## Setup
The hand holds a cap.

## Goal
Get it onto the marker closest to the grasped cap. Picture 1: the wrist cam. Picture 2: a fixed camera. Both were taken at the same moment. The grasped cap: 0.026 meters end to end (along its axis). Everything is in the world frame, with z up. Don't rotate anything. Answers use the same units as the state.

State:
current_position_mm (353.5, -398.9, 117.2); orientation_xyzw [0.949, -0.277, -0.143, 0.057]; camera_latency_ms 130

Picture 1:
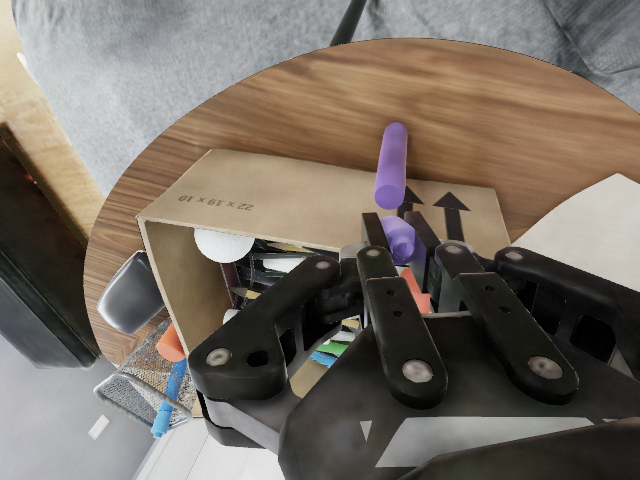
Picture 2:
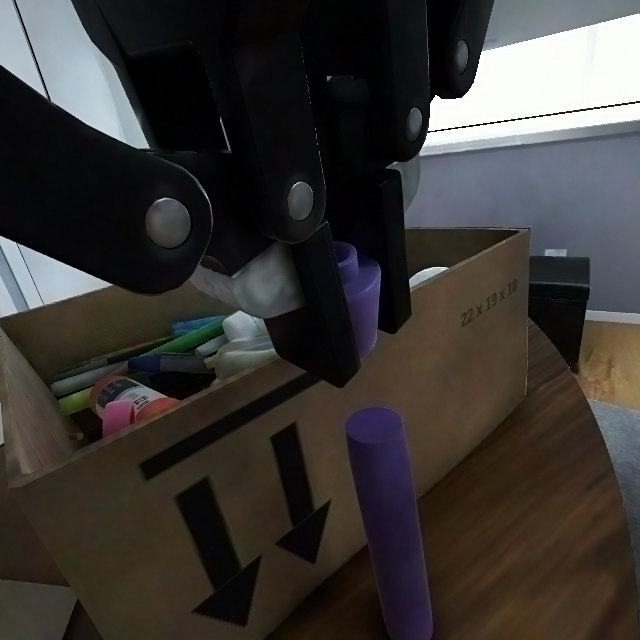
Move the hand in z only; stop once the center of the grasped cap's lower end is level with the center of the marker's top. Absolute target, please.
(353.5, -398.9, 90.9)
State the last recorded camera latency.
130 ms
